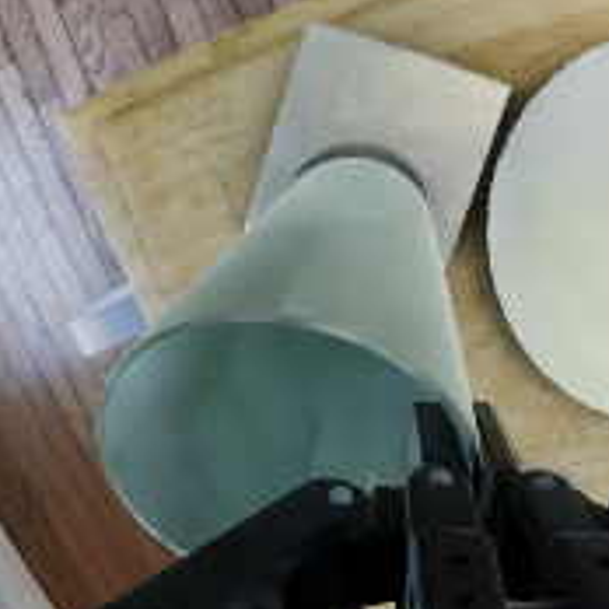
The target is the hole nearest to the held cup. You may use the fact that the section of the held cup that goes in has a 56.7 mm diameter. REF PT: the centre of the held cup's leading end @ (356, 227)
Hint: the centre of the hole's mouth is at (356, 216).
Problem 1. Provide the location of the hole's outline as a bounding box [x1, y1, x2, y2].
[282, 142, 431, 288]
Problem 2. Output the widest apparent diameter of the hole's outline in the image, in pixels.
150 px
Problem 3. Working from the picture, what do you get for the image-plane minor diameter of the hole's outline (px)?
145 px
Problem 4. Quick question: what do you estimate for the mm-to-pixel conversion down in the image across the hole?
2.5
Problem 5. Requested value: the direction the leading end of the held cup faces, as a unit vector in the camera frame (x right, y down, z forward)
[0.16, -0.67, 0.73]
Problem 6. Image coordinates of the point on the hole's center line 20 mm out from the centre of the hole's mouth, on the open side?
(354, 223)
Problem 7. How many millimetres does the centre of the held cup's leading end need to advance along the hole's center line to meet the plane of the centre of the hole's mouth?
Can't tell exactly when looking along the axis: roughly 0 to 25 mm. A look from the side would settle it.
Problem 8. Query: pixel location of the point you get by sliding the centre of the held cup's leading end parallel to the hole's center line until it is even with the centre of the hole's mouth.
(358, 220)
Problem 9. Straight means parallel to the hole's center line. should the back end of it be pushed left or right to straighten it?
right
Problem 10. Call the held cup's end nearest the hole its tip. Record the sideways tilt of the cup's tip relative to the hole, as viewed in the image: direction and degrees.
Right, 5°
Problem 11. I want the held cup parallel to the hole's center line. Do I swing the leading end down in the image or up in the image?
down
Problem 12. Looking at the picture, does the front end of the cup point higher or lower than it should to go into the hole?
higher
